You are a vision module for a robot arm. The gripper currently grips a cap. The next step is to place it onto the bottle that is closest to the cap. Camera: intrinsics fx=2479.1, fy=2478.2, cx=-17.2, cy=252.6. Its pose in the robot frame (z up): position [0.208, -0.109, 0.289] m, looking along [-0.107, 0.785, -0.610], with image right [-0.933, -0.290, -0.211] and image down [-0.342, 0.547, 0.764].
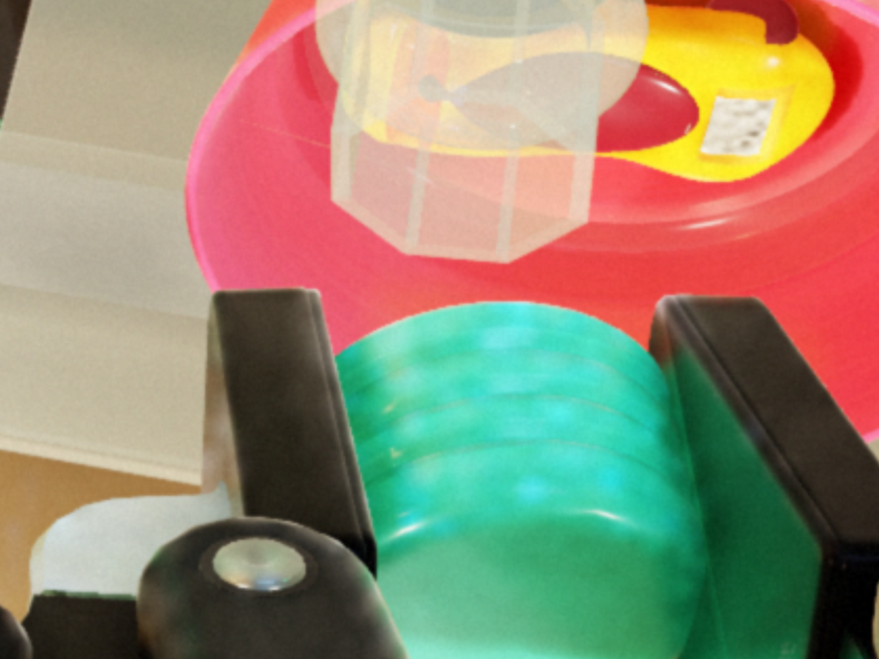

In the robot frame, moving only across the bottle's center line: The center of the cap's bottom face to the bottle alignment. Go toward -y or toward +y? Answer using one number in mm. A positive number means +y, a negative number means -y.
+3.4
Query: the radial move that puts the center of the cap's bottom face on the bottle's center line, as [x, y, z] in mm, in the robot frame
[1.9, 3.4, 0.0]
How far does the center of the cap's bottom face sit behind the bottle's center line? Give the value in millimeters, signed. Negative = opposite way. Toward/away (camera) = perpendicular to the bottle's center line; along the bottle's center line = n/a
-2.4
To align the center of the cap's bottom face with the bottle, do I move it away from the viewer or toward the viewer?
Away
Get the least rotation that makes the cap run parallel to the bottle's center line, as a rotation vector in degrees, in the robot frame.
[-8, 10, 0]
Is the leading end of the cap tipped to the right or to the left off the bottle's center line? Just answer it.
Left
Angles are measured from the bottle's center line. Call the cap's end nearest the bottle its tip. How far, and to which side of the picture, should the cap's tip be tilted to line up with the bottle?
13° to the right
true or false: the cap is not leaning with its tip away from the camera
false
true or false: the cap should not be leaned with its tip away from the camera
true
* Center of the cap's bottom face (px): (474, 420)
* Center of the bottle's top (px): (459, 177)
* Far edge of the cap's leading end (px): (462, 535)
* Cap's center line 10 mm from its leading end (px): (496, 539)
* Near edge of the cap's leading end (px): (488, 292)
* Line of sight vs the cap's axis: 52°
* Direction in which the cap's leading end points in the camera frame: [0.00, -0.73, 0.68]
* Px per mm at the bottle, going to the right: 13.6
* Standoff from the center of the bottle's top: 23.9 mm
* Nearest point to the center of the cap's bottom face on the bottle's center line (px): (427, 435)
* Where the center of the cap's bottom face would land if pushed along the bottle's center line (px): (503, 159)
